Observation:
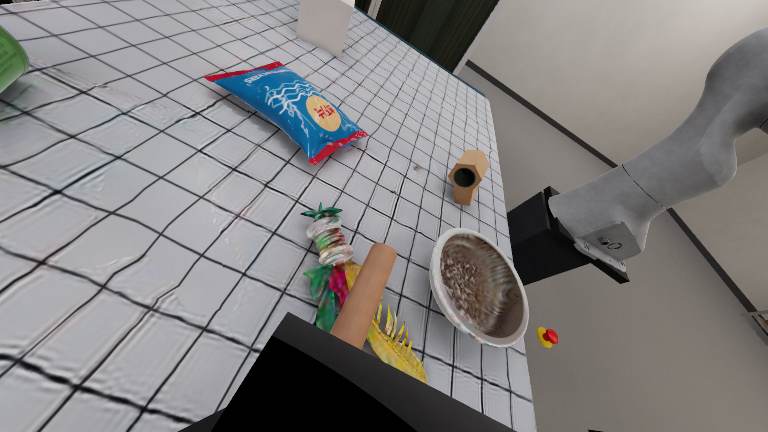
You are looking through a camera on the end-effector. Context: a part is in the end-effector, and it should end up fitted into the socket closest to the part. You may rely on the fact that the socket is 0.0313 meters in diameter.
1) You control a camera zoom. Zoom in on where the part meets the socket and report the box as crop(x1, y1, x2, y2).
crop(280, 80, 570, 370)
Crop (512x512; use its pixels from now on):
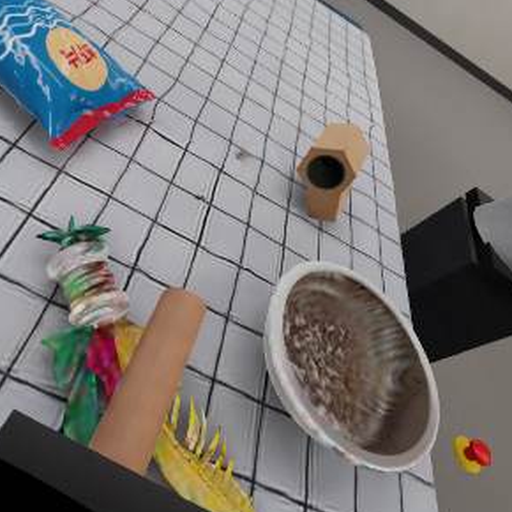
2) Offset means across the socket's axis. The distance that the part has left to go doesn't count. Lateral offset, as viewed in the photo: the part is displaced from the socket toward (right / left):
Left
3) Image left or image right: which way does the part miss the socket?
Image left
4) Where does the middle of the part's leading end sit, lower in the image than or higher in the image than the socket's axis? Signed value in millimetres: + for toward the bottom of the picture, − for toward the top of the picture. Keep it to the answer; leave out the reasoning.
-18
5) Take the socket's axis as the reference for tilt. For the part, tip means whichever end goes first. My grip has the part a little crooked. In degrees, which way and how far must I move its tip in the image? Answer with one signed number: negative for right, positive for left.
-9°
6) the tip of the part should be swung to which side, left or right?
right
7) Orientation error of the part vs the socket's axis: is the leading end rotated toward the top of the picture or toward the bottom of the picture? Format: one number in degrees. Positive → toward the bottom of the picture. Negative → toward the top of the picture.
-8
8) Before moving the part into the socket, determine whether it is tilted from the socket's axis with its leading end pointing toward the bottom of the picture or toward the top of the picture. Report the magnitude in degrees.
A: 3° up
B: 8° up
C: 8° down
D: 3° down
B
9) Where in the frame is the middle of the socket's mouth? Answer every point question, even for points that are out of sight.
(325,172)
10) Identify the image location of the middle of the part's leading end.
(184,302)
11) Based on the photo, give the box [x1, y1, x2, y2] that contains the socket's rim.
[307, 156, 343, 188]
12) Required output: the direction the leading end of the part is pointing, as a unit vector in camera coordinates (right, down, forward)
[0.34, -0.69, 0.63]
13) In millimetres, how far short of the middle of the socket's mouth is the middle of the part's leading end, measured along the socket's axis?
Hard to tell at this size: roughly 204 to 245 mm. A closer look would help.
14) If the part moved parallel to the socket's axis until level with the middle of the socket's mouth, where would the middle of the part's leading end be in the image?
(300,148)
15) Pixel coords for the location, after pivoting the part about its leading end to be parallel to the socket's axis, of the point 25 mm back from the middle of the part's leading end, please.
(159,334)
